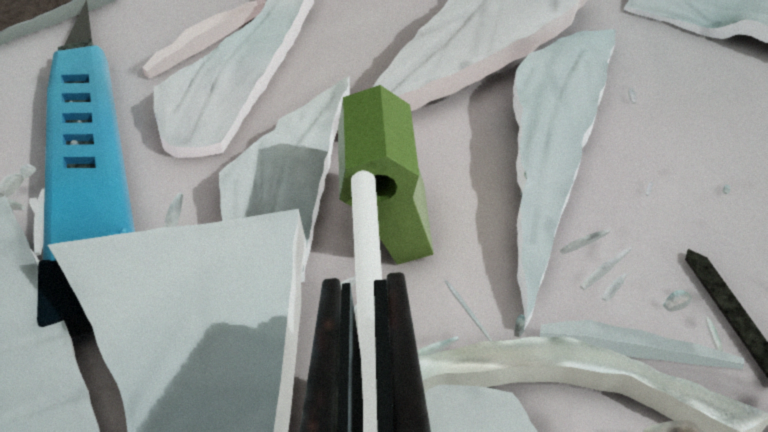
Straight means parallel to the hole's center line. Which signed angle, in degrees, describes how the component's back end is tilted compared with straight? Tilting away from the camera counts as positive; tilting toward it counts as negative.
+13°
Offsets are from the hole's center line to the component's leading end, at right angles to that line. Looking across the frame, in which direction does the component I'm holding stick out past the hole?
To the left.
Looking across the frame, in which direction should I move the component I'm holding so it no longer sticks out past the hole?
To the right.
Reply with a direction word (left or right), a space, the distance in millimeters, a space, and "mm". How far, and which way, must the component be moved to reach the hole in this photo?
right 4.5 mm
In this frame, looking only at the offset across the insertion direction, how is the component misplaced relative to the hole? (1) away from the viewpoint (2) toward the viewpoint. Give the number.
2
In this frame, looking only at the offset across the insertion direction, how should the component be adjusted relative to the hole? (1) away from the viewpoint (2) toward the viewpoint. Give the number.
1
